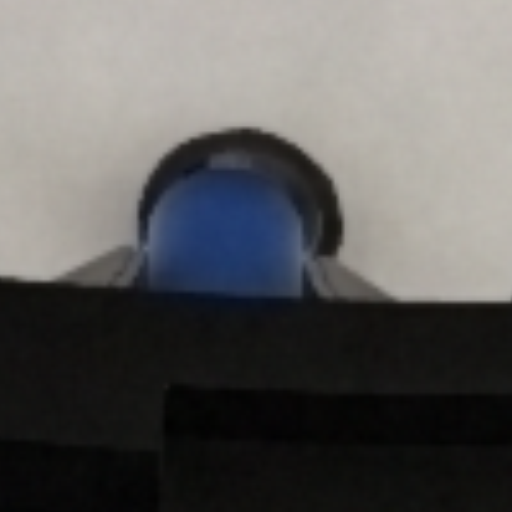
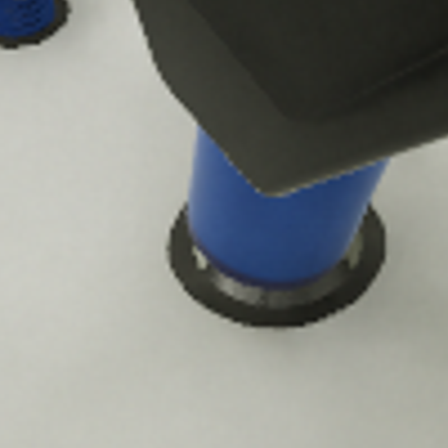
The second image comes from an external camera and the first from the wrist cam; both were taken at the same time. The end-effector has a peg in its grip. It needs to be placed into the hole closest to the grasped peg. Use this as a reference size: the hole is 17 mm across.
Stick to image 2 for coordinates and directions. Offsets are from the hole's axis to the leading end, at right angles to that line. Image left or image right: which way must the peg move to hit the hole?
Image right
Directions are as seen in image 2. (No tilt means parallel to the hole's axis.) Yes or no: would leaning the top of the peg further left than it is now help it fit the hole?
yes
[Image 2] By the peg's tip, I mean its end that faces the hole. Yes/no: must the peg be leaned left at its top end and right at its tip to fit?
yes
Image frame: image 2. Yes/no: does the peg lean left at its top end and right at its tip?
no
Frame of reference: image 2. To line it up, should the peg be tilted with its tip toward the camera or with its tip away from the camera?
Tilt it 7° with its tip toward the camera.
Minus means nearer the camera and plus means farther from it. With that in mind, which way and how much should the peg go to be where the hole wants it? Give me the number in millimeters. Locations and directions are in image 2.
+1.5 mm
